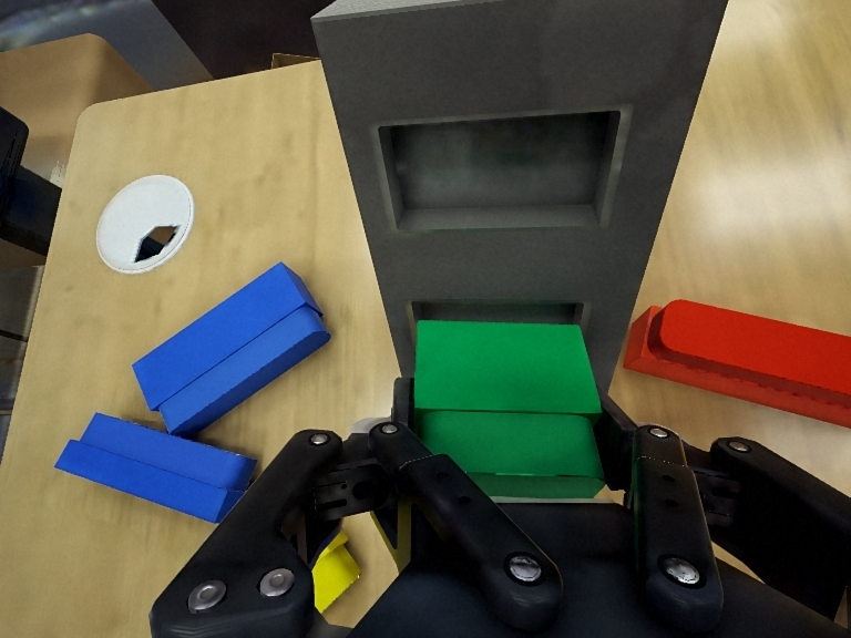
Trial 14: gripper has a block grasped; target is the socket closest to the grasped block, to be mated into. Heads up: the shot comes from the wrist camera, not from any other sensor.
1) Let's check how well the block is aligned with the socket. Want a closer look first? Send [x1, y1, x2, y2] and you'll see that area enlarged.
[250, 240, 610, 600]
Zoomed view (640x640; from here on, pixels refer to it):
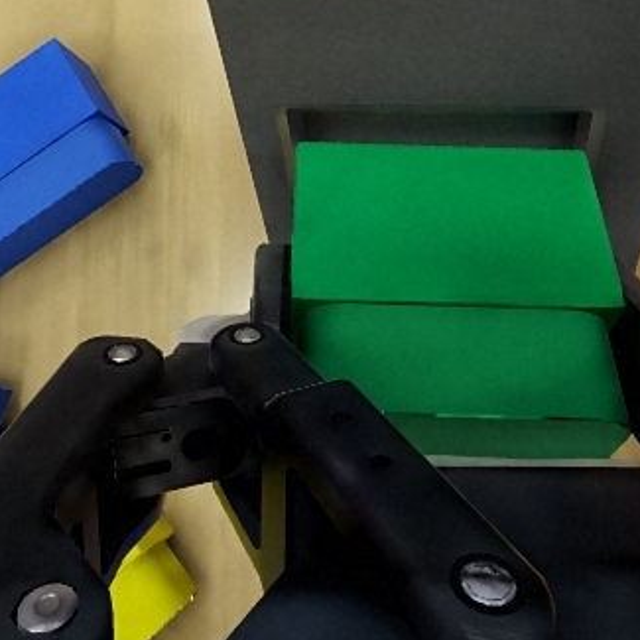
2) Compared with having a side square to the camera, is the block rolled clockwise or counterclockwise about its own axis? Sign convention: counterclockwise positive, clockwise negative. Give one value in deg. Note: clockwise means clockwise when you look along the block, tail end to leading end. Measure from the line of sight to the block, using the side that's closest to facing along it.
-11
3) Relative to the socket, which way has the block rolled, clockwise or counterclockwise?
Clockwise
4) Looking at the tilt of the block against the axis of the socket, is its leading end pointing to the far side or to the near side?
Near side
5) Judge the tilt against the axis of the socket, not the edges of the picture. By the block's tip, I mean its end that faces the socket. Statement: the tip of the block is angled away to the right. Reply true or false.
false
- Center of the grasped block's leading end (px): [431, 188]
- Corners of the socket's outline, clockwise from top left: [284, 108], [593, 111], [572, 217], [304, 208]
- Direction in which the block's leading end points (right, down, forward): [0.02, -0.76, 0.64]
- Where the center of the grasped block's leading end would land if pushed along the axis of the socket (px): [432, 165]
